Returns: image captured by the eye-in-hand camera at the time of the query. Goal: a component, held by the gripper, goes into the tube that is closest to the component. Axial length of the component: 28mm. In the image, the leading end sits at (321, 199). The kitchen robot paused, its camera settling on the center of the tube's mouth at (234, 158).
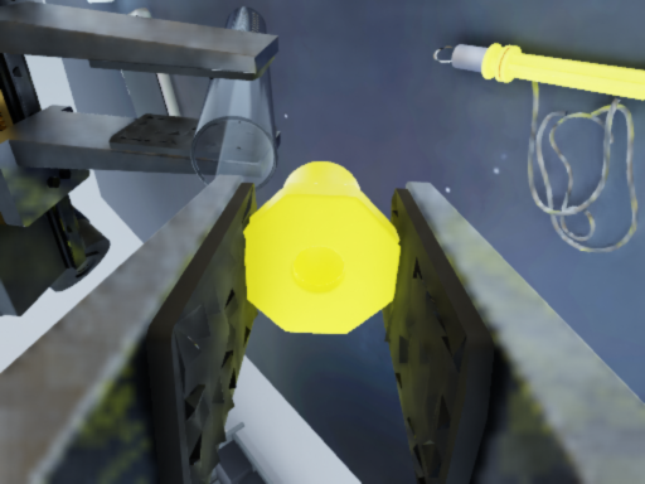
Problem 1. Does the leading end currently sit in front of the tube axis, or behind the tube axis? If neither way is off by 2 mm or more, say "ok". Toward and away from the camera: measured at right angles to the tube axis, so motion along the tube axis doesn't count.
Behind
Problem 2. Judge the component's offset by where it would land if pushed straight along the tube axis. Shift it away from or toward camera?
Toward
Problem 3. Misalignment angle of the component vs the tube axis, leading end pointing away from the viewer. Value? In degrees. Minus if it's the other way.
9
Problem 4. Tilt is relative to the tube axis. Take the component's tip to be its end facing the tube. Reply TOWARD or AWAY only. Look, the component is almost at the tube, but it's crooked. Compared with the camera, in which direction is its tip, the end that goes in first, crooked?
AWAY
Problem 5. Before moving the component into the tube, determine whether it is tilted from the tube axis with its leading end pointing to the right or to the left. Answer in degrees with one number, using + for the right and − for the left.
7
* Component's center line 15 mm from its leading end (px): (320, 231)
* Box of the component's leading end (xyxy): [281, 160, 361, 234]
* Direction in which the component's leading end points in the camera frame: [0.01, -0.45, 0.89]
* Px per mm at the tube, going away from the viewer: 4.2
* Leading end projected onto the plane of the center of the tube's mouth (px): (313, 167)
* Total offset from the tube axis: 17.7 mm
